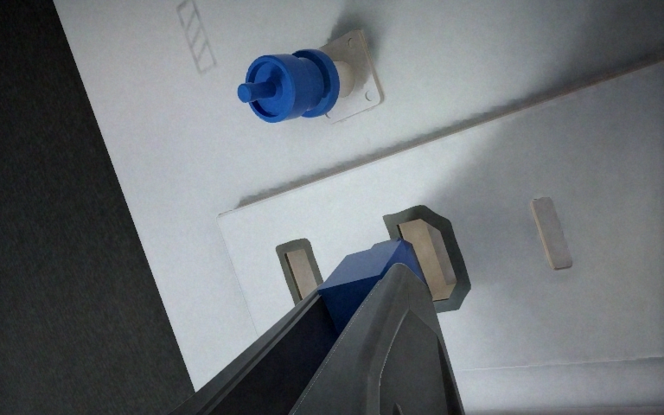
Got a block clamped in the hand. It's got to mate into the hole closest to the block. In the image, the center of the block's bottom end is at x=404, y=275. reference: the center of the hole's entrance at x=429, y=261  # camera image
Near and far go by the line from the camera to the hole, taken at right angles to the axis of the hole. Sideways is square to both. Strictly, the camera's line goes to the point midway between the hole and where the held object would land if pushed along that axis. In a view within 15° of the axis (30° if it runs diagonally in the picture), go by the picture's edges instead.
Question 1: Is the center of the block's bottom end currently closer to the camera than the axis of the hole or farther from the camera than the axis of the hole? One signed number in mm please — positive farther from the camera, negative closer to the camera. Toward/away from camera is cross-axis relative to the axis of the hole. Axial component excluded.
+2.1
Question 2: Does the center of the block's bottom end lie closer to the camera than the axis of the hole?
No
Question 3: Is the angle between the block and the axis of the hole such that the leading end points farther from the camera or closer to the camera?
Farther
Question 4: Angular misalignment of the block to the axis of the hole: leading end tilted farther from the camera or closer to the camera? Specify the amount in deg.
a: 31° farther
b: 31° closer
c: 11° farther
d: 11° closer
c
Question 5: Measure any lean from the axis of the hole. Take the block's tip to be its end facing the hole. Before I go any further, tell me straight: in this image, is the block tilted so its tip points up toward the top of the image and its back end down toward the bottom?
Yes
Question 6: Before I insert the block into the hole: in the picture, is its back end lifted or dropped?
Dropped
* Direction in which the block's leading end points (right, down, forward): [0.33, -0.31, 0.89]
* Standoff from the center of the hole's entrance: 7.3 mm
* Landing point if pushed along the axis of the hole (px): x=421, y=264
